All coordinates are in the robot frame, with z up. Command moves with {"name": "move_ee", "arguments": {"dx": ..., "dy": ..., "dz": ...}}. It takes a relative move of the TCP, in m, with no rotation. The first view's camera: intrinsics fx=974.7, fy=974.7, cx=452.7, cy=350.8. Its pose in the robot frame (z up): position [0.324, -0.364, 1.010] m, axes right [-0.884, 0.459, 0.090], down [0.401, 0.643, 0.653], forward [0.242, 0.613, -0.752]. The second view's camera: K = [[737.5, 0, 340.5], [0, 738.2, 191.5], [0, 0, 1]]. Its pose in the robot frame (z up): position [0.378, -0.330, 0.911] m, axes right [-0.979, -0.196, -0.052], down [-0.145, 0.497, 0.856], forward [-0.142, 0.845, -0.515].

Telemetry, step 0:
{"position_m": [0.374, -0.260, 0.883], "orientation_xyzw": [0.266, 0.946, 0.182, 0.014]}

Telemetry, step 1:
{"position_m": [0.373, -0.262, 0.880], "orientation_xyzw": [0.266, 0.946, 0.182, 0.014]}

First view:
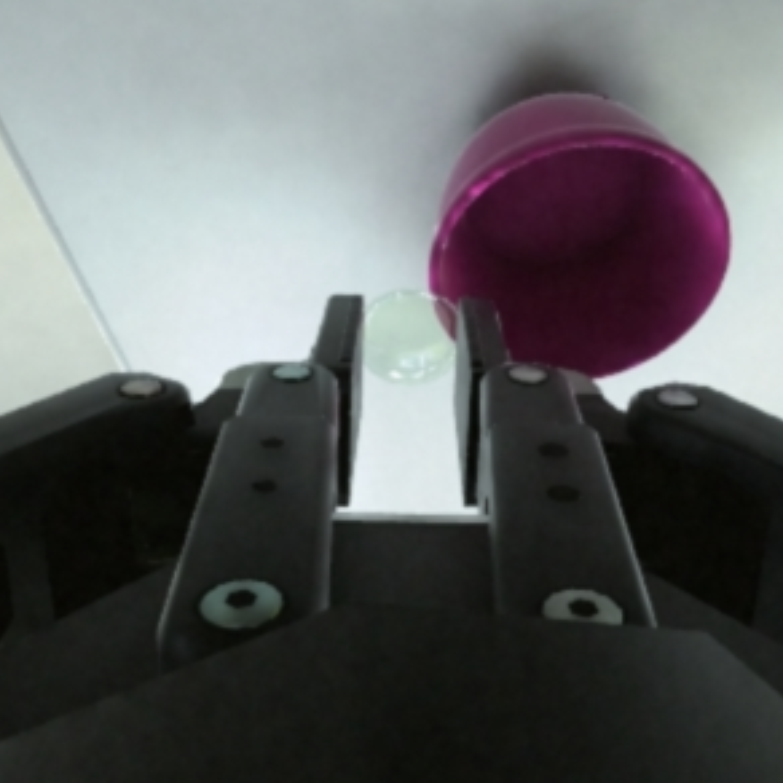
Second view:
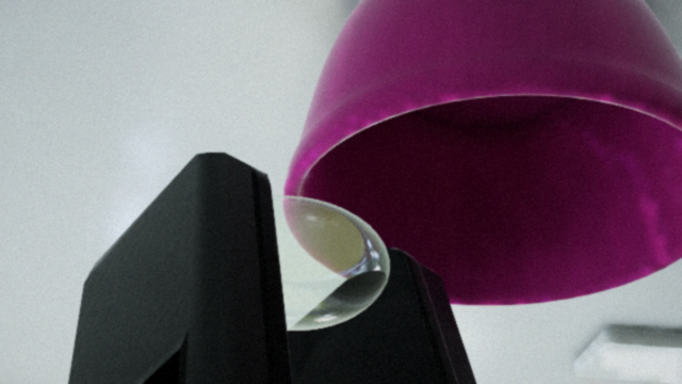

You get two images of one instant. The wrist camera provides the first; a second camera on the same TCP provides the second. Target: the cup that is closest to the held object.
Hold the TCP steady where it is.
{"name": "move_ee", "arguments": {"dx": 0.000, "dy": 0.000, "dz": 0.000}}
